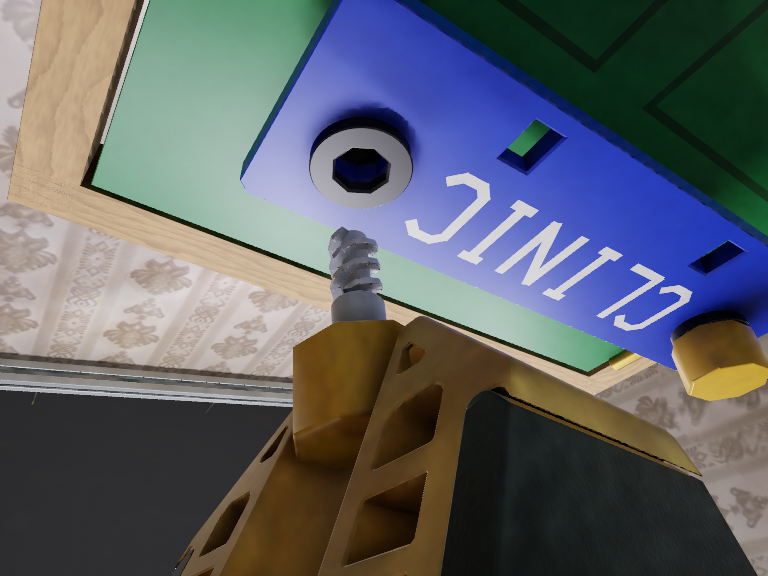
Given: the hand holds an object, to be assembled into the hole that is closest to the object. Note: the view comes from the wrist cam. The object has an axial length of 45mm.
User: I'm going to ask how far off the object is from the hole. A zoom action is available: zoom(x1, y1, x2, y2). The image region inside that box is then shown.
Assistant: zoom(110, 120, 450, 460)
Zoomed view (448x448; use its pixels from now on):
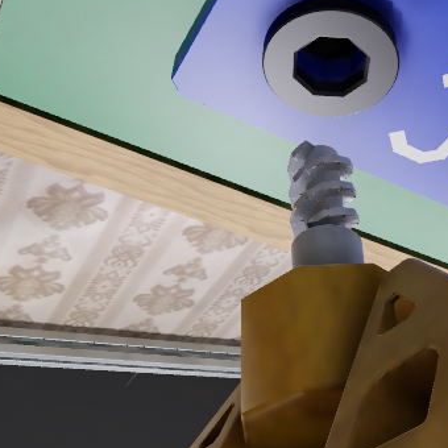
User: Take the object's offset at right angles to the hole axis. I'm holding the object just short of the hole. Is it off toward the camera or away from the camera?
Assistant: It's off away from the camera.
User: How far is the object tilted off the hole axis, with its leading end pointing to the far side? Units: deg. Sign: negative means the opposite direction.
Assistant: -2
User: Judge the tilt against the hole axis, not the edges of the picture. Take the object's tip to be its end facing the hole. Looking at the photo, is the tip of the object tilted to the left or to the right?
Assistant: To the left.
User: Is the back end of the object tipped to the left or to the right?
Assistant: right
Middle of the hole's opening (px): (331, 67)
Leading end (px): (319, 156)
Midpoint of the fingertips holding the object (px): (359, 325)
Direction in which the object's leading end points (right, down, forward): [-0.09, -0.80, 0.59]
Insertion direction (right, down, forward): [-0.04, -0.78, 0.62]
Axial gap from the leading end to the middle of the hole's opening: 19.6 mm
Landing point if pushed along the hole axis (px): (319, 75)
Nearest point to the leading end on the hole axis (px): (332, 148)
